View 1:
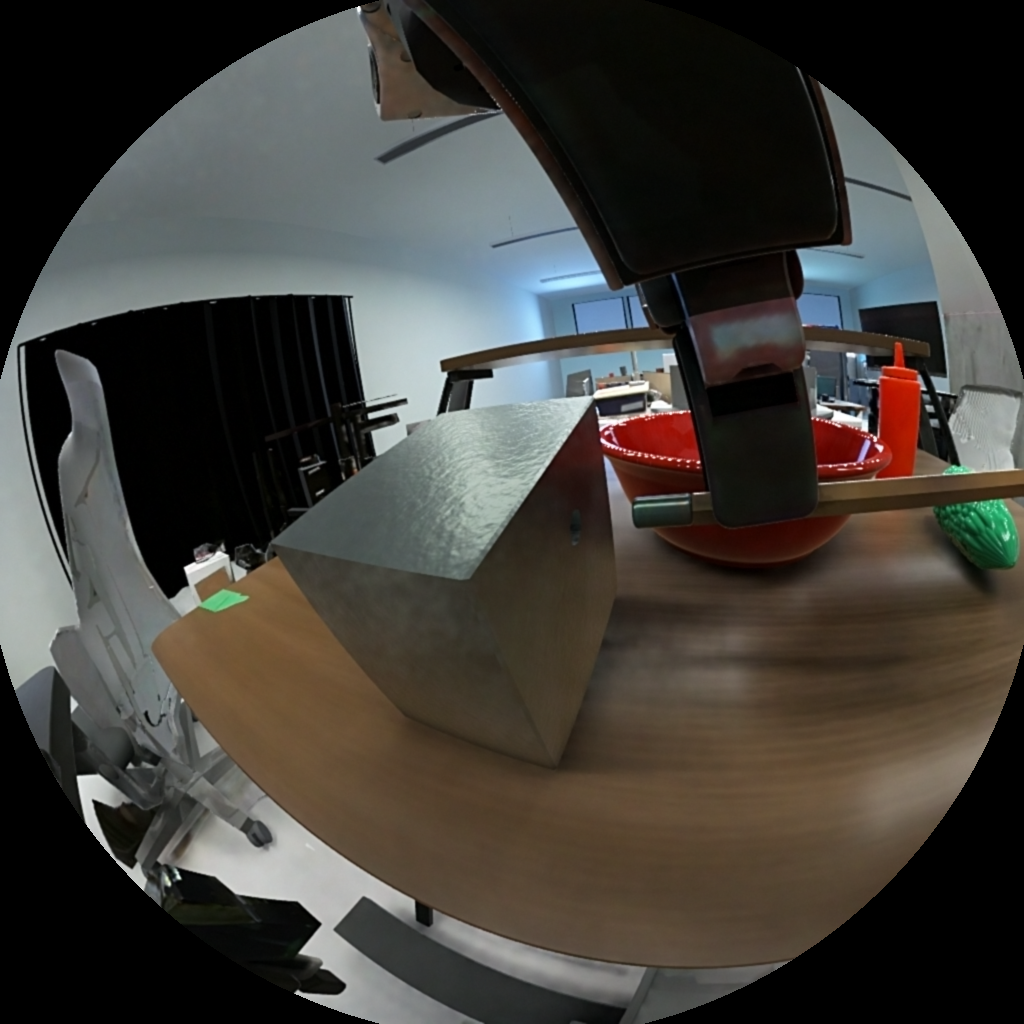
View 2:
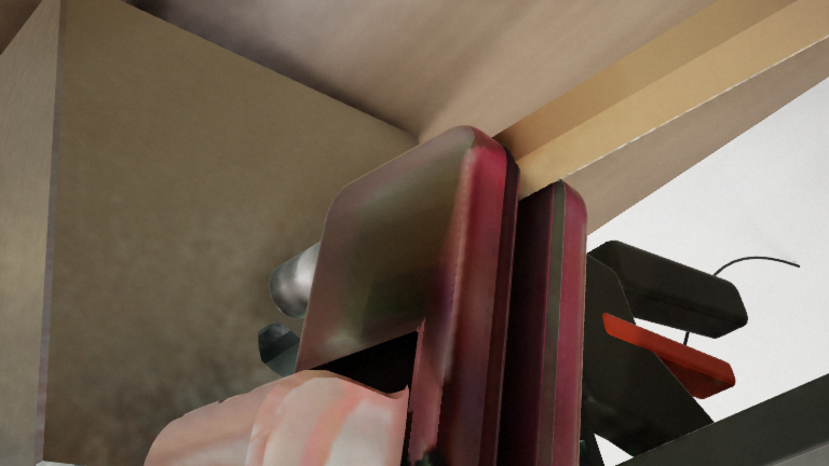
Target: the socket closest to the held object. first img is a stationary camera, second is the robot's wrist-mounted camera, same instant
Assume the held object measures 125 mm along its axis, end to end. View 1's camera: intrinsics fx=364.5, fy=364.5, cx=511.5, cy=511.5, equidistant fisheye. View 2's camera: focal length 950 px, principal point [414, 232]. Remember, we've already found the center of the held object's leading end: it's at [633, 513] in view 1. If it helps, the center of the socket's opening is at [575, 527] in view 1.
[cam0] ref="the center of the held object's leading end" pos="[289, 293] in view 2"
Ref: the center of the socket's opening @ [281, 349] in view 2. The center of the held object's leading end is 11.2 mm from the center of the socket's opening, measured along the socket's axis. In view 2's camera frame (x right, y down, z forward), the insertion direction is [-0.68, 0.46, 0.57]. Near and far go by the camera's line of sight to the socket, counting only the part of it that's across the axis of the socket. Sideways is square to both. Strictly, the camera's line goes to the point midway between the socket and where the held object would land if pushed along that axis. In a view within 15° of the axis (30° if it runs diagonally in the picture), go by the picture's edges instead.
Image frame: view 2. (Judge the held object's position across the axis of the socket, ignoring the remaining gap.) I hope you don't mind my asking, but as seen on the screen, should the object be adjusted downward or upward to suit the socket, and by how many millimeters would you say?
Downward, 5.3 mm
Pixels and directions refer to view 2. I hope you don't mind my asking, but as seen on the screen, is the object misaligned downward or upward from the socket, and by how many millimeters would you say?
Upward, 5.3 mm
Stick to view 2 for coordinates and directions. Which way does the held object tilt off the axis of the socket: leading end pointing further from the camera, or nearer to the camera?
Further
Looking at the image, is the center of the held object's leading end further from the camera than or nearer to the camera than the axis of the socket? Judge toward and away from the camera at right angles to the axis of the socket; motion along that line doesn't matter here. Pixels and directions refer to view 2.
Nearer
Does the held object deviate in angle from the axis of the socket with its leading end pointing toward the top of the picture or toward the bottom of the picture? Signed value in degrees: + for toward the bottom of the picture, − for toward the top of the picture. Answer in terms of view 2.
-4
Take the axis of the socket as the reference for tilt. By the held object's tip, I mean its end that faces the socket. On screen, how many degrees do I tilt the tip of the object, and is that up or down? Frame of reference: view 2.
4°, down
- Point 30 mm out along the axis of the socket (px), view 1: [721, 532]
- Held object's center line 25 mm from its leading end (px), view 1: [747, 505]
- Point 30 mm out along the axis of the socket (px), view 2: [443, 244]
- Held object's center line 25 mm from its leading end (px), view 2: [435, 210]
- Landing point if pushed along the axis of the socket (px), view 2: [234, 331]
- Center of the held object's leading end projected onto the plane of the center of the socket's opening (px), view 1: [584, 511]
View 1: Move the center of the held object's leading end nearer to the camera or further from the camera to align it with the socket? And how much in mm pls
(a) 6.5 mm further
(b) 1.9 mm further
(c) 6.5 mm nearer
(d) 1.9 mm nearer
c
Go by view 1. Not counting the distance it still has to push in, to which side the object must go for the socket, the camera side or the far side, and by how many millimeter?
To the camera side, 6.5 mm.
